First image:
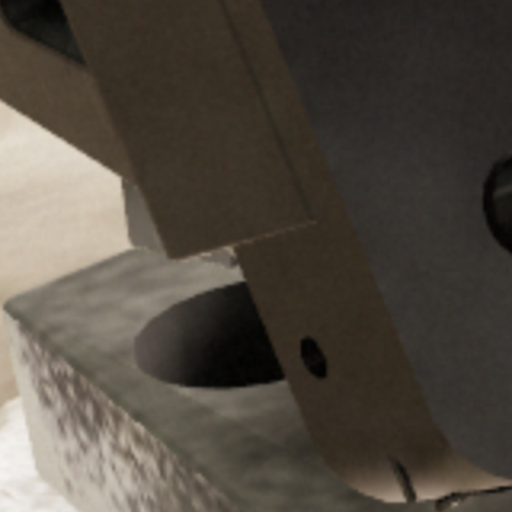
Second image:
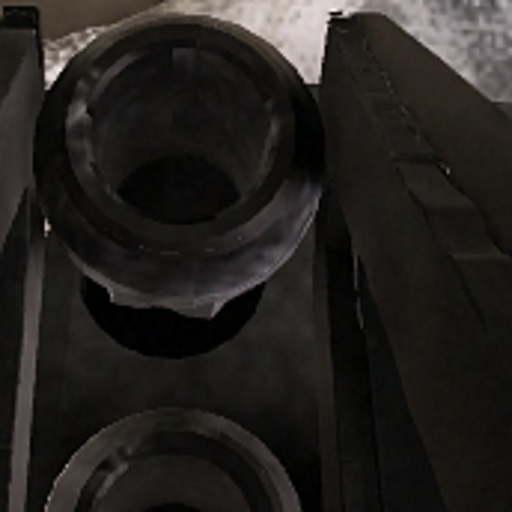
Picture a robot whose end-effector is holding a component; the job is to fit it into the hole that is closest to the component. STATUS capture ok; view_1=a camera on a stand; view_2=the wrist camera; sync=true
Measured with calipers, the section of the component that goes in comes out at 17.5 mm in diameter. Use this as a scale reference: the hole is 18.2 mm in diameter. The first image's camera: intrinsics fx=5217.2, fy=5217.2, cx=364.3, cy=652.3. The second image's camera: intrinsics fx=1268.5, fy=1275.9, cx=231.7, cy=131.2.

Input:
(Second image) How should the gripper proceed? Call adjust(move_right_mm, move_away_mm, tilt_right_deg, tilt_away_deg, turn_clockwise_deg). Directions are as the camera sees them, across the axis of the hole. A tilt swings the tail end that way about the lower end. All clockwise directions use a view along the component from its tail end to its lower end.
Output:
adjust(-0.2, 0.0, 0, 6, 0)
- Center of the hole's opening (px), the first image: (255,332)
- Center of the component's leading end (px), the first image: (236,211)
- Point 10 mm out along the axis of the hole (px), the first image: (233,208)
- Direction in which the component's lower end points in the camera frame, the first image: [0.09, 0.83, 0.55]
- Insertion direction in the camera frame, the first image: [0.15, 0.87, 0.46]
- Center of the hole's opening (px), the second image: (172,265)
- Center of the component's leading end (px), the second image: (176,230)
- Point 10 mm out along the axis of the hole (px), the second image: (173,228)
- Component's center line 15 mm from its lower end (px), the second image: (178,183)
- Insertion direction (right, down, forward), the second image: [-0.06, 0.42, 0.90]
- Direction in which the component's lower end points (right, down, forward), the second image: [-0.05, 0.32, 0.95]
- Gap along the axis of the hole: 9.7 mm
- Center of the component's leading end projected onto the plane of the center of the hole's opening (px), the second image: (174,265)
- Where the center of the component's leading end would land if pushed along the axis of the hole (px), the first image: (258,331)
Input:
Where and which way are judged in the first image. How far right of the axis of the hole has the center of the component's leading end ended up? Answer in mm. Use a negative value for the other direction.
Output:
0.2
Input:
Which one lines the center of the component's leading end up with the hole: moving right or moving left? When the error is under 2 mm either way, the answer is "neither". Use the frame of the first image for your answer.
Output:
neither
